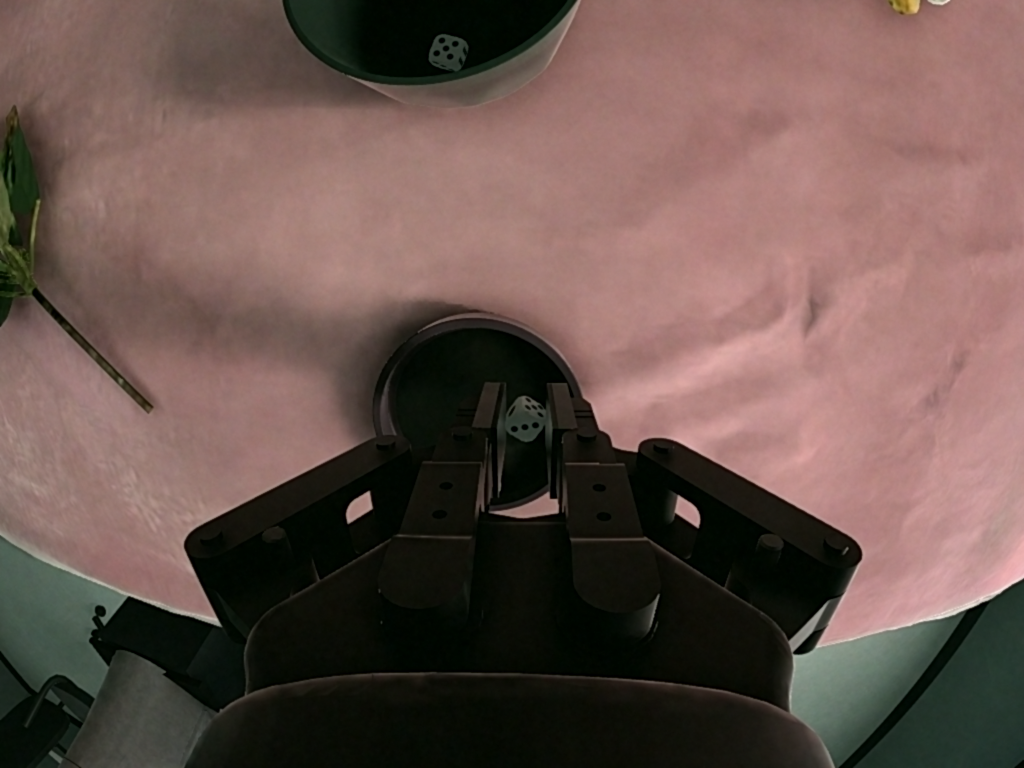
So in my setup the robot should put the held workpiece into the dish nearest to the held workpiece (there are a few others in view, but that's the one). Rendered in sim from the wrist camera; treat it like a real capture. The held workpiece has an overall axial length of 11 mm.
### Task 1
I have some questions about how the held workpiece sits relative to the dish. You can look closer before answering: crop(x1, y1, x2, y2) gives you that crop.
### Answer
crop(250, 190, 770, 710)
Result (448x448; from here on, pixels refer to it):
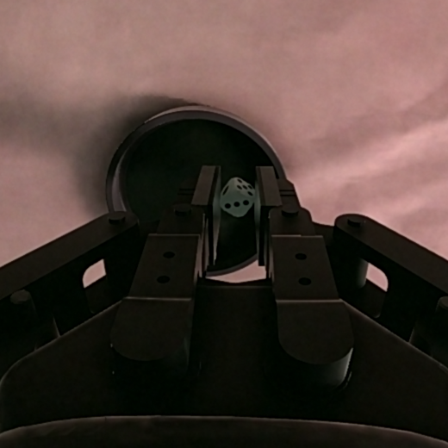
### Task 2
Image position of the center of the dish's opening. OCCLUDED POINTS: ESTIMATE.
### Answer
(195, 202)
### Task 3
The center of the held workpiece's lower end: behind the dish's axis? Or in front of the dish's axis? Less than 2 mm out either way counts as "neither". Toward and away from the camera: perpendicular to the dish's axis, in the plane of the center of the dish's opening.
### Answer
in front
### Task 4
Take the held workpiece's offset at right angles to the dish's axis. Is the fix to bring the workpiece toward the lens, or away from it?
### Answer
Away from the lens, 15.0 mm.
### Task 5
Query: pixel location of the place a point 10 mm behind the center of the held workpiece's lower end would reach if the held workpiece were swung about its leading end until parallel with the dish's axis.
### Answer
(237, 201)
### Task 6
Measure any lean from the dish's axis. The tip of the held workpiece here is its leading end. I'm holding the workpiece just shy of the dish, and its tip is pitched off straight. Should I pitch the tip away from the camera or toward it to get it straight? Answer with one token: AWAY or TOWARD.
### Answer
AWAY
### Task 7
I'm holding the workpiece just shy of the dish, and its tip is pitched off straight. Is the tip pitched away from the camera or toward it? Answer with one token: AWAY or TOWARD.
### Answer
TOWARD
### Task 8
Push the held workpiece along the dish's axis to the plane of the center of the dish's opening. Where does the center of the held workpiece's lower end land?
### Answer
(238, 177)
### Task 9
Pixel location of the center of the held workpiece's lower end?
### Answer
(237, 190)
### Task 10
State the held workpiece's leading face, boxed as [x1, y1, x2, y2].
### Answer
[219, 173, 256, 206]
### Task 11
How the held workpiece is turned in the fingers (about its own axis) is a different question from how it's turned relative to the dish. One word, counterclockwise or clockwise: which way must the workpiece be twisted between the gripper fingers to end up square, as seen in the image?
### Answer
counterclockwise
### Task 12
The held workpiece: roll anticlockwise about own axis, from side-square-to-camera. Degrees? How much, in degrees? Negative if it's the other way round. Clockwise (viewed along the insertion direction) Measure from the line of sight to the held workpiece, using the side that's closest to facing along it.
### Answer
-31
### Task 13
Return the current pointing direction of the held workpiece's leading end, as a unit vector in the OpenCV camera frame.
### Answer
[0.05, -0.44, 0.90]
